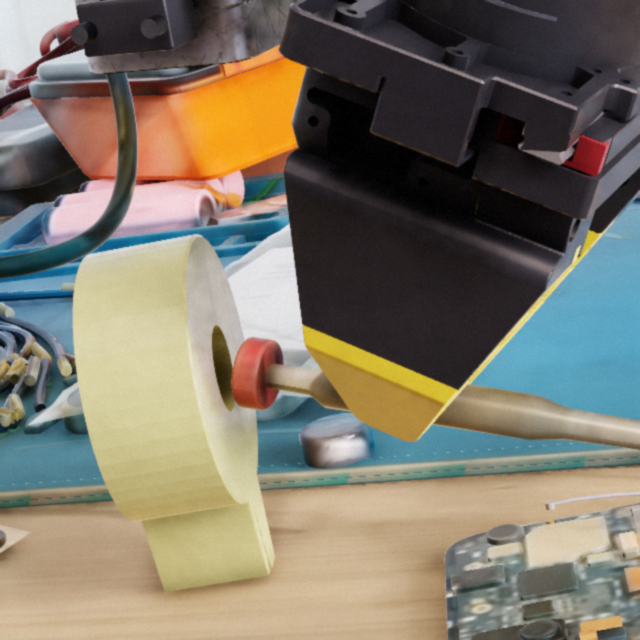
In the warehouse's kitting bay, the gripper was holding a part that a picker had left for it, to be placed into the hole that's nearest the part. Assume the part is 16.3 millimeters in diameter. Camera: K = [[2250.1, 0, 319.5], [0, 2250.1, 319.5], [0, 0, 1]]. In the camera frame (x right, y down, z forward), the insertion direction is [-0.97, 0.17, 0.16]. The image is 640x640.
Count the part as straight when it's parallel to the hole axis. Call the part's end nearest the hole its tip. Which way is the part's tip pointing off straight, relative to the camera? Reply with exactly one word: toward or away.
away

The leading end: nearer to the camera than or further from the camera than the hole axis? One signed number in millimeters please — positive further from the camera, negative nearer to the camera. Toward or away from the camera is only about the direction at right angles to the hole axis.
-1.7

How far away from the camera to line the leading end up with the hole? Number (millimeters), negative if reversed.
+1.7

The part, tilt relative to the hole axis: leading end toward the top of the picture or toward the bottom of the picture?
Up

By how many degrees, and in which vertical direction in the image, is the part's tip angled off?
18° up

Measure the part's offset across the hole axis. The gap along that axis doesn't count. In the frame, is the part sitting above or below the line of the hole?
Below

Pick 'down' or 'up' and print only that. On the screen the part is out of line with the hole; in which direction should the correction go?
up
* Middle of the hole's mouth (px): (223, 368)
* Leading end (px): (244, 371)
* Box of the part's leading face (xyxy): [229, 336, 259, 406]
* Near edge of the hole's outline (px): (214, 369)
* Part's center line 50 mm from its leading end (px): (450, 404)
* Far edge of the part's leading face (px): (258, 371)
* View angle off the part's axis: 67 degrees
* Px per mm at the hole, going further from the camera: 0.9
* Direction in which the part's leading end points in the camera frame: [-0.92, -0.14, 0.36]
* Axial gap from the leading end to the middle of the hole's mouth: 5.1 mm
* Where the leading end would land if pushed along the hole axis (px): (223, 375)
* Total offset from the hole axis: 2.4 mm
